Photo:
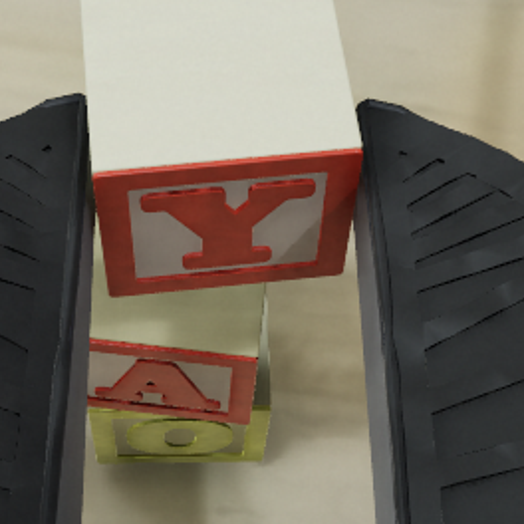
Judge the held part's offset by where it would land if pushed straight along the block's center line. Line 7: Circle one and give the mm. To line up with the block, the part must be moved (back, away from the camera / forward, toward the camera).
Back, away from the camera, 1.7 mm
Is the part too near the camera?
Yes
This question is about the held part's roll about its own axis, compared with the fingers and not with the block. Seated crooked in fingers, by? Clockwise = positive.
-6°
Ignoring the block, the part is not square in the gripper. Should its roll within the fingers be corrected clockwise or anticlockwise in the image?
Clockwise
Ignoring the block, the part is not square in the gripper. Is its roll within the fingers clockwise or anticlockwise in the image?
Anticlockwise
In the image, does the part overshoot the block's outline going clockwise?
No.
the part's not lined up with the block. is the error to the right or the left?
to the right
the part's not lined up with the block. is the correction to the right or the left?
to the left
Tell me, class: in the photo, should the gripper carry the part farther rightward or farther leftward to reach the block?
It should carry it farther leftward.
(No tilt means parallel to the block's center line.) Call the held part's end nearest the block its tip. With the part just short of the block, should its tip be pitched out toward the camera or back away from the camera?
Back away from the camera
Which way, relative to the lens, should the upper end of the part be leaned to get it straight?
Toward the lens
